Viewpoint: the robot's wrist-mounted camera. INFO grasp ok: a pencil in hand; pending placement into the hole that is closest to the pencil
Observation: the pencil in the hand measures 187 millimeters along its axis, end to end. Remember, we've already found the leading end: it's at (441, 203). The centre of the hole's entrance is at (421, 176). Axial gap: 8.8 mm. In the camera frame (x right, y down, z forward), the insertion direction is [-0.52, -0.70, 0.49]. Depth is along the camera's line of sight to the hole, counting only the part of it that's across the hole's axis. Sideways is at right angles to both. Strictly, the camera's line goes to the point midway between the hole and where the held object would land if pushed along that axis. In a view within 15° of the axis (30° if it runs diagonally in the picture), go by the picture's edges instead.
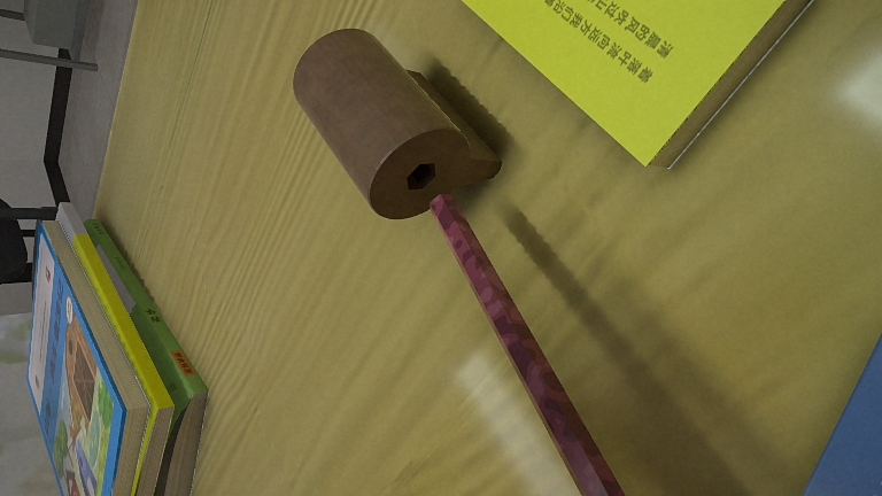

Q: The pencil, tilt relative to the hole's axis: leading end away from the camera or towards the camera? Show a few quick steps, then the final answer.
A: If it were straight, the pencil would be seen about 57° from end-on
It's seen about 50° from end-on
Its rear end leans 57 - 50 = 7° towards the camera, so its leading end points away from the camera
So: away

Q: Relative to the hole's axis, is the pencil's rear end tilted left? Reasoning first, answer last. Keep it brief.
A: Leading end at (441, 203)
50 mm back along its center line: (530, 364)
If it were straight, that would be at (561, 355)
The difference has a component of 29.3 px left
At about 4.71 px/mm, that's 29.3 / 4.71 = 6.2 mm
Its rear end leans asin(6.2 / 50) = 7° that way, so its leading end points right
So: yes

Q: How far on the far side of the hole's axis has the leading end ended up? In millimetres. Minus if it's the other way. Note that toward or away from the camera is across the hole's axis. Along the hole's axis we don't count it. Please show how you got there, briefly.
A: Leading end at (441, 203), hole at (421, 176)
Gap along the axis ≈ 8.8 mm
Pushed straight in, it lands at (424, 181)
Its miss has a component of 5.4 px away from the camera
Scale that way ≈ 2.23 px/mm
Offset = 5.4 / 2.23 = 2.4 mm
So: +2.4

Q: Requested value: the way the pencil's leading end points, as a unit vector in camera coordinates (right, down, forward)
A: [-0.37, -0.71, 0.59]

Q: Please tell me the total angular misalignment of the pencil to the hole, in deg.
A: 10°
